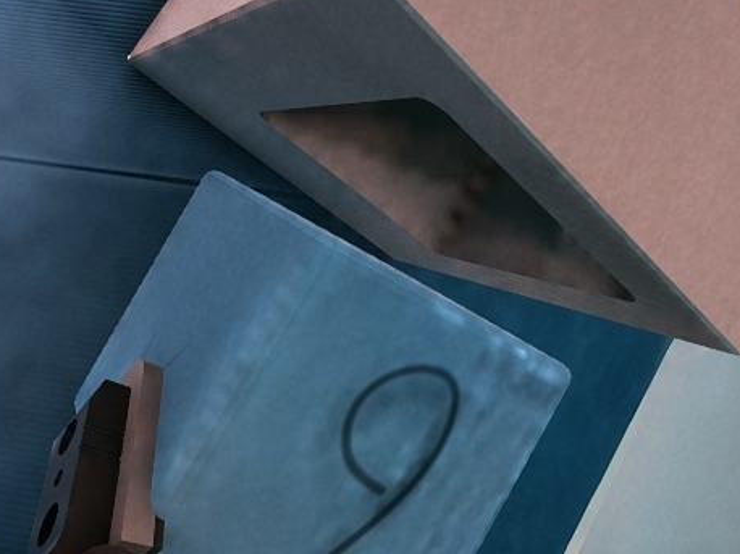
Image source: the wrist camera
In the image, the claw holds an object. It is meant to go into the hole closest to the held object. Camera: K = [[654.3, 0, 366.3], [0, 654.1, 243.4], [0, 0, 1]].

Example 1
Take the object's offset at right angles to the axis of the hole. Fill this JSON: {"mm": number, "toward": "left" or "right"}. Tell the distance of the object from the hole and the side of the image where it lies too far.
{"mm": 4.1, "toward": "left"}
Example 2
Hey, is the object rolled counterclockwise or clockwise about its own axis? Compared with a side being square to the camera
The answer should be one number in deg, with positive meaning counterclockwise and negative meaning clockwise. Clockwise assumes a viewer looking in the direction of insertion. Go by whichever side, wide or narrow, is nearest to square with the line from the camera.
-32.3
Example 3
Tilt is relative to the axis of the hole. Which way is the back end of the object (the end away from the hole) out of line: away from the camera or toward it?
Away from the camera
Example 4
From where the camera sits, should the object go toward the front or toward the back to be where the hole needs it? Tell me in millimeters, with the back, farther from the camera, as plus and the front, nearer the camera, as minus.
+3.0 mm
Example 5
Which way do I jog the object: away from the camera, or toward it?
away
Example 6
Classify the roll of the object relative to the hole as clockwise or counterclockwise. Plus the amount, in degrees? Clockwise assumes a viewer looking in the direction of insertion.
counterclockwise, 0.8 degrees
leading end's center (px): (379, 260)
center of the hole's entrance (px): (433, 201)
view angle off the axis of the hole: 74.0 degrees
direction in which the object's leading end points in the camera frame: [0.49, -0.87, 0.01]
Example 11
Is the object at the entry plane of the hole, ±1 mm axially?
no
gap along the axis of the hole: 19.5 mm
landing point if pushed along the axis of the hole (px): (420, 189)
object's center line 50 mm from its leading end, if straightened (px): (263, 459)
